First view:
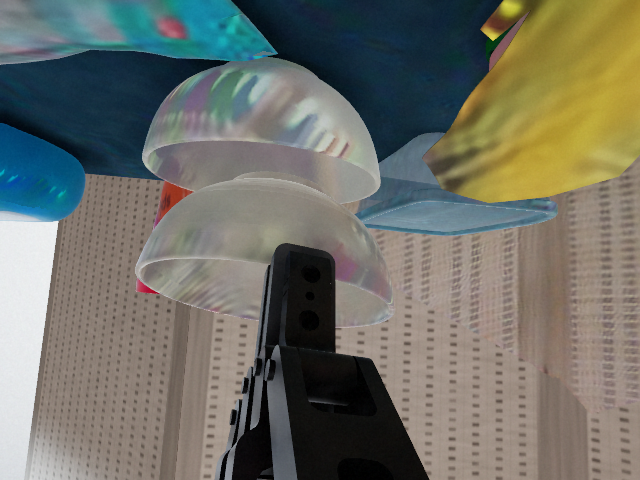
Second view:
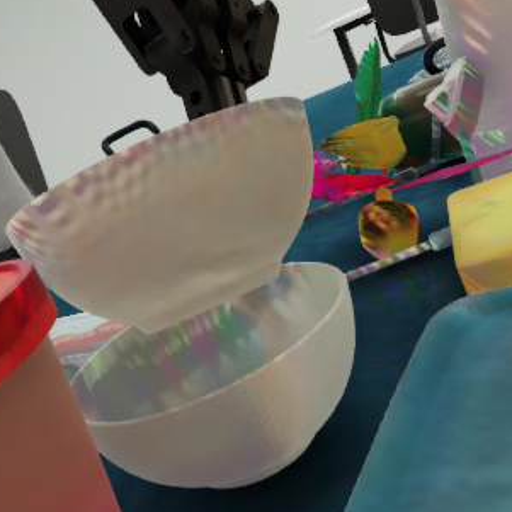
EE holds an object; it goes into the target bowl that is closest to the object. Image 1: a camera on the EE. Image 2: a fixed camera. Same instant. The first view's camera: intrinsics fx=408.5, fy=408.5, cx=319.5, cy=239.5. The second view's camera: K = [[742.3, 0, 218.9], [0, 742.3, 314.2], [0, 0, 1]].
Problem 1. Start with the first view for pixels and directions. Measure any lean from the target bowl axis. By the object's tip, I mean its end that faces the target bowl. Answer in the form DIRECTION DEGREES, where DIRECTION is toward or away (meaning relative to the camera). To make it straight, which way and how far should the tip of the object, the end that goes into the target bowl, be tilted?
toward 15
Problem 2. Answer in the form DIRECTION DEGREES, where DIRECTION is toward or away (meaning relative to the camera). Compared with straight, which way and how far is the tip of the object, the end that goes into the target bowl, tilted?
away 15
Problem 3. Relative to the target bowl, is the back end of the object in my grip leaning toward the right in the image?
No
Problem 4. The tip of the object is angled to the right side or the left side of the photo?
It is angled to the right side.
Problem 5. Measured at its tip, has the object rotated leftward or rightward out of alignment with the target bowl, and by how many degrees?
Rightward, 7°
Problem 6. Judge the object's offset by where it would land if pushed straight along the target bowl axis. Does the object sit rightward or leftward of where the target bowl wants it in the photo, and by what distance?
Rightward, 10.6 mm
